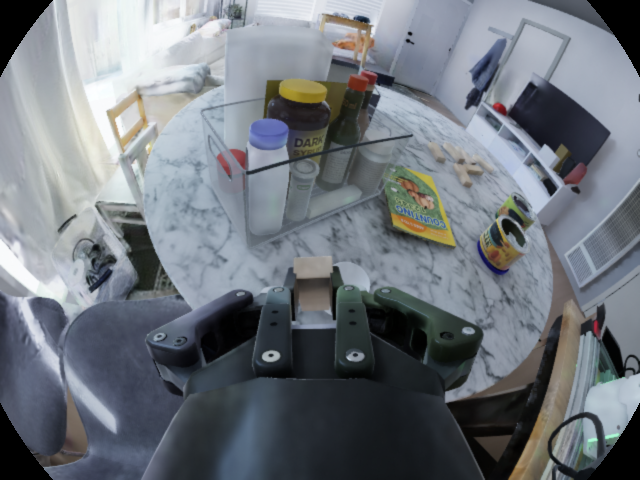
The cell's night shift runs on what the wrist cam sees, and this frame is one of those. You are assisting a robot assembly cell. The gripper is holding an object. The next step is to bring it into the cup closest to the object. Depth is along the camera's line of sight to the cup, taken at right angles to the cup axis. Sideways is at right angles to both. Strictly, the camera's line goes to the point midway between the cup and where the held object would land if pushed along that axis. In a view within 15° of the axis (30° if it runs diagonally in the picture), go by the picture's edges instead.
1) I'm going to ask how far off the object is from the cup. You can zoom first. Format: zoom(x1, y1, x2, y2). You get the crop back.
zoom(200, 210, 390, 400)
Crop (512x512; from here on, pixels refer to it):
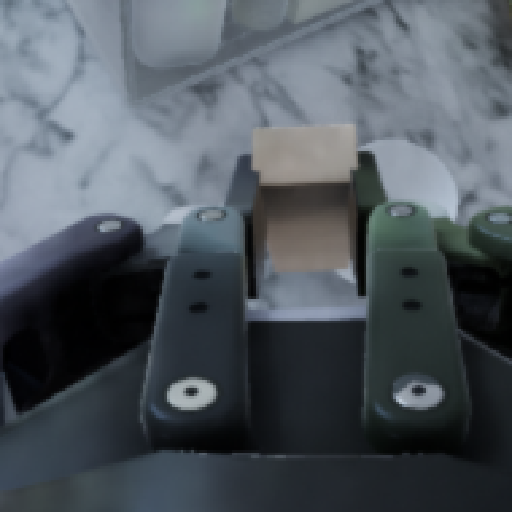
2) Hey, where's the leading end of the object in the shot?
[310, 250]
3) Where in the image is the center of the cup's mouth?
[400, 192]
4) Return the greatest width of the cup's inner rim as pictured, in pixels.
118
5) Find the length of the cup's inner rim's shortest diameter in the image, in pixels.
100
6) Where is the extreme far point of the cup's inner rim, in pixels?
[424, 150]
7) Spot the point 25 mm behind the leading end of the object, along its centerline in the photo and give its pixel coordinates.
[309, 226]
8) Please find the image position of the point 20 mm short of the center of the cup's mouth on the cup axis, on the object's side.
[417, 167]
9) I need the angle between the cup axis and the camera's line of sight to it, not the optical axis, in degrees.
32
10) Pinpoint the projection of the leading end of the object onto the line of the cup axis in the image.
[406, 184]
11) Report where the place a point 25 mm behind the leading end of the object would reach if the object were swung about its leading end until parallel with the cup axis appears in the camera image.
[325, 220]
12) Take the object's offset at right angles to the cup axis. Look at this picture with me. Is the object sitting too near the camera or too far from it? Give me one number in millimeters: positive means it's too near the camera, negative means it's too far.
+42 mm
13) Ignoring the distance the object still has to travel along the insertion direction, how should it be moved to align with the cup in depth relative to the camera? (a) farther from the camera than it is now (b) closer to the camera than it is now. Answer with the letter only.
a
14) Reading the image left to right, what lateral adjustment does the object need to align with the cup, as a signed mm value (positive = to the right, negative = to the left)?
+17 mm
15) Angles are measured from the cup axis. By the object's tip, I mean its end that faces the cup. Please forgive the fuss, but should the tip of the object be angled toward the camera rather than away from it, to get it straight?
Yes
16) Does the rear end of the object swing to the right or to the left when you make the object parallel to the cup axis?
Right
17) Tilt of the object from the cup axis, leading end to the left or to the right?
Right
